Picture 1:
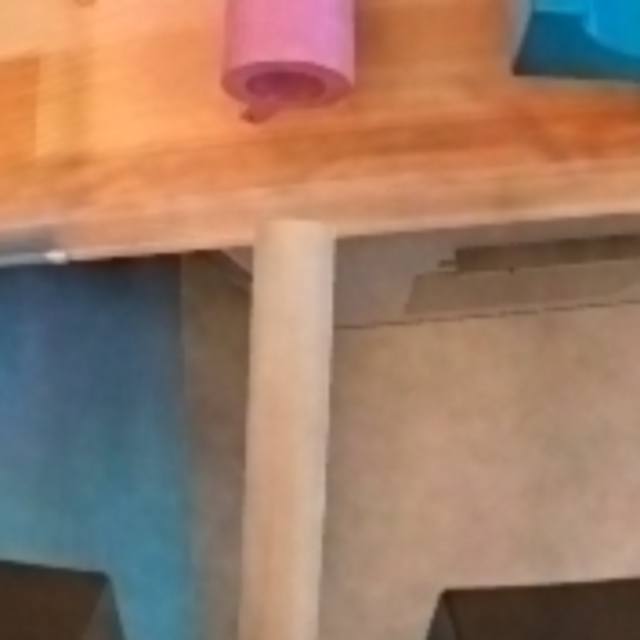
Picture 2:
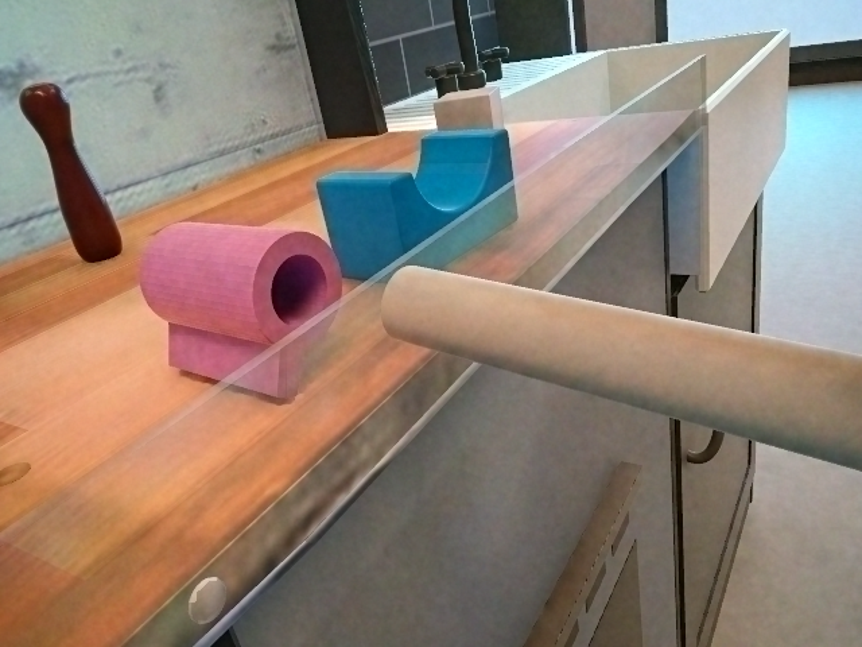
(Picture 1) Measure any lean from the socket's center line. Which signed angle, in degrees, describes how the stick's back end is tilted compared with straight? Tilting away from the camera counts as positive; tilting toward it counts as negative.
+4°

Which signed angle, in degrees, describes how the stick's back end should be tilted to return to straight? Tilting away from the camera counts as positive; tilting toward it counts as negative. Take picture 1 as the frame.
-4°

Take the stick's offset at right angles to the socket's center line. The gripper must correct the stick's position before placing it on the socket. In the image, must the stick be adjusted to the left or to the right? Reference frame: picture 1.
To the left
